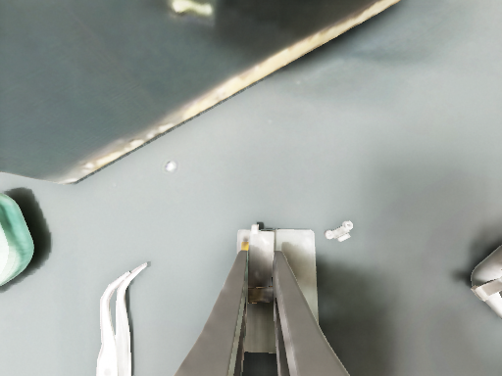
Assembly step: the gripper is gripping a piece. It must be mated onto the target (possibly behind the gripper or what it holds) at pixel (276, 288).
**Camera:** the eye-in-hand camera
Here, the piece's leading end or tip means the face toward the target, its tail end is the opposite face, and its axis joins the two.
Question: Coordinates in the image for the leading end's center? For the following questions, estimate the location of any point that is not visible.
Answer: [260, 264]
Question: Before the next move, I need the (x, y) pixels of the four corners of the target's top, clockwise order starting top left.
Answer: [236, 229], [314, 229], [320, 356], [235, 352]
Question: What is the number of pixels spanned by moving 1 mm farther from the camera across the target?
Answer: 2.5
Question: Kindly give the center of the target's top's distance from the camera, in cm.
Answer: 9.1 cm
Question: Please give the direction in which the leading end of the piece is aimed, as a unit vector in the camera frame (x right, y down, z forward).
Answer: [0.04, 0.16, 0.99]
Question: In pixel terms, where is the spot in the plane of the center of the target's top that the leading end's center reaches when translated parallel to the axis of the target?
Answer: [260, 262]
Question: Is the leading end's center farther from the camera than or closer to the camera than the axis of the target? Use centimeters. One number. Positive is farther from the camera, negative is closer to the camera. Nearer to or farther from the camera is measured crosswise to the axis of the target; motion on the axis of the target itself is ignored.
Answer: -1.10
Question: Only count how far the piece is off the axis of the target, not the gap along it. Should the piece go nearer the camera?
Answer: No
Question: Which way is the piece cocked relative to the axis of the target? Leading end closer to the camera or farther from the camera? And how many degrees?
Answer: 0°
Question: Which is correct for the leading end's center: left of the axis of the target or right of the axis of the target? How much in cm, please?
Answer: 0.58 cm left
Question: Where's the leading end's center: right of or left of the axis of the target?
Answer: left
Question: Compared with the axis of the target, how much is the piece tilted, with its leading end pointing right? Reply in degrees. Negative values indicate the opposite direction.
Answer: -1
